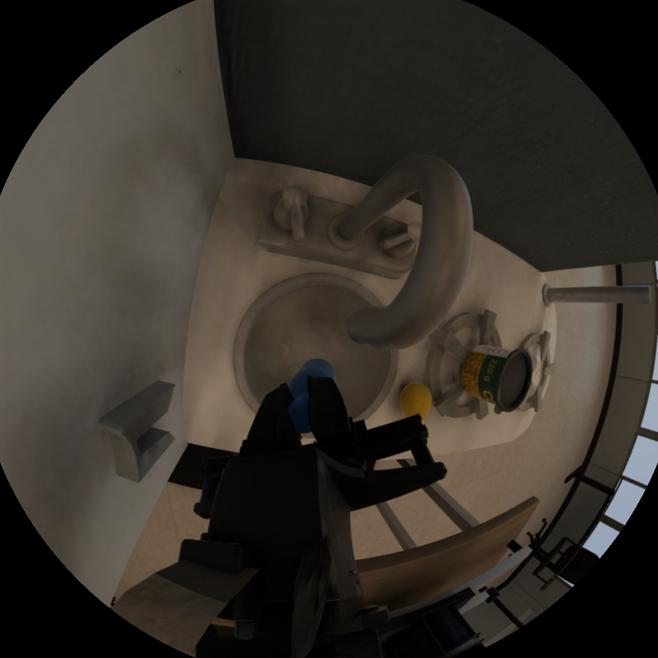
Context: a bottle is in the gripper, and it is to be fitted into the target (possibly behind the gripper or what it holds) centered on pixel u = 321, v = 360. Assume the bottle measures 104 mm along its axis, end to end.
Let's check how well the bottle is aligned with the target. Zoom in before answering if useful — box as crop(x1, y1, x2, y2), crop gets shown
crop(160, 200, 430, 470)
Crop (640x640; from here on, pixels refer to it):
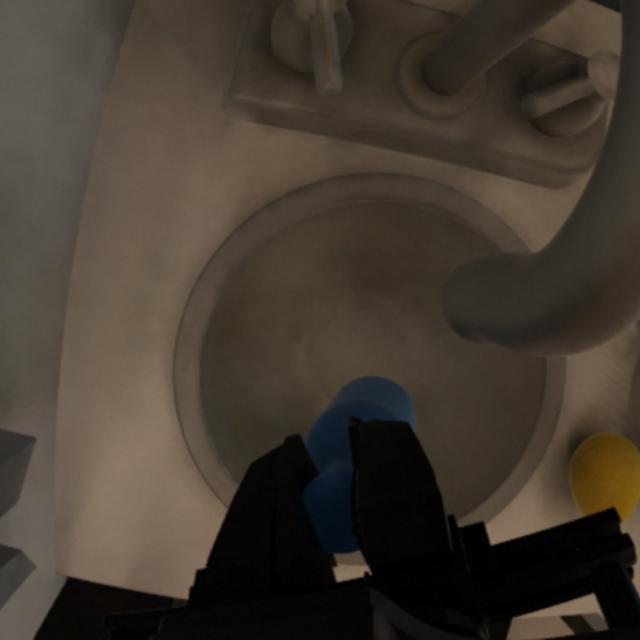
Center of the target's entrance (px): (382, 381)
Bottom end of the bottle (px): (372, 418)
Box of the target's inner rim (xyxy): [200, 199, 546, 545]
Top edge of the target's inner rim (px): (382, 198)
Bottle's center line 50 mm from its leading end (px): (361, 451)
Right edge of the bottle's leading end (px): (415, 417)
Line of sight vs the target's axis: 16 deg
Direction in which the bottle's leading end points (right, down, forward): [0.02, 0.00, 1.00]
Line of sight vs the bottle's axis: 12 deg
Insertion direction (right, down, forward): [-0.22, -0.07, 0.97]
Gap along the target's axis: 7.1 mm
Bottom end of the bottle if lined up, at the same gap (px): (386, 385)
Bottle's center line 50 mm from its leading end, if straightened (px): (402, 460)
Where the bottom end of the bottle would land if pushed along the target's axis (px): (369, 413)
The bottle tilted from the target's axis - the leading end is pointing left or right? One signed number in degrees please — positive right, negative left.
+14
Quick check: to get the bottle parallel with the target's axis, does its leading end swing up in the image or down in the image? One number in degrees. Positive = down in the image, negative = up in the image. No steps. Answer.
-4
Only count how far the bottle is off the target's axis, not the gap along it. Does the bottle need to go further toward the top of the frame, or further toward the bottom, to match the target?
Further toward the top
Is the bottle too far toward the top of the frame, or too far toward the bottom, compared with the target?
Too far toward the bottom
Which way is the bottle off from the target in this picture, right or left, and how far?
Left, 5.2 mm
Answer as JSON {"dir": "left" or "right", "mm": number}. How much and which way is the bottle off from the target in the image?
{"dir": "left", "mm": 5.2}
